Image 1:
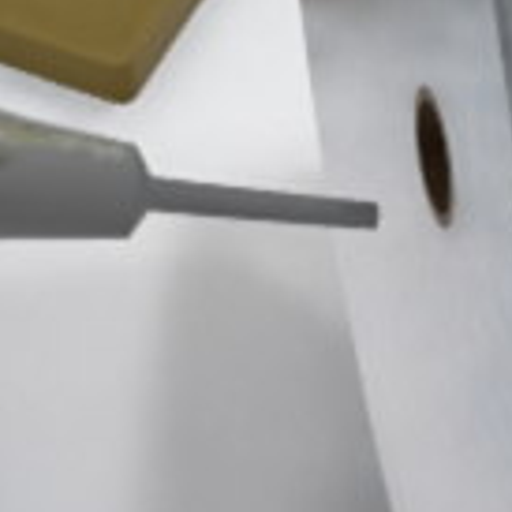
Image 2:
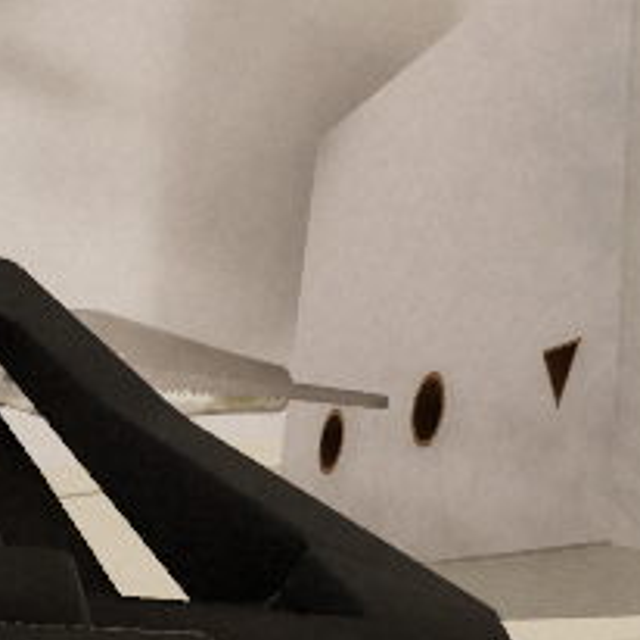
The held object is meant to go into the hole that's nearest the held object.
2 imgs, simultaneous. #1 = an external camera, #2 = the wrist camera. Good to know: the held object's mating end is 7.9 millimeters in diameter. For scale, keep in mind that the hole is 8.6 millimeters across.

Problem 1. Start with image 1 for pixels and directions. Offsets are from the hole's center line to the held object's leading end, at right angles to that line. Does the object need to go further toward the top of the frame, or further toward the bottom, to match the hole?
Further toward the top
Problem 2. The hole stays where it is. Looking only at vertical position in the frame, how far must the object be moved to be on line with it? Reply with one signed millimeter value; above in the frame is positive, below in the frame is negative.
+3.5 mm
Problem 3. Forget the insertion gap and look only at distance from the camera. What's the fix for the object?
Move it toward the camera.
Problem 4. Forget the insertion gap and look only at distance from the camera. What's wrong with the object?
Too far from the camera.
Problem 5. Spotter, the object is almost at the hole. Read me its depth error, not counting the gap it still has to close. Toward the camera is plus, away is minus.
-0.7 mm
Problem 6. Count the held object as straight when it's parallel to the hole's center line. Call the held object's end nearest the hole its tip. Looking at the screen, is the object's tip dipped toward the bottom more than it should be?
Yes
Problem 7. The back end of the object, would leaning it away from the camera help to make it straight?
Yes
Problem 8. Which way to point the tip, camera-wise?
Toward the camera.
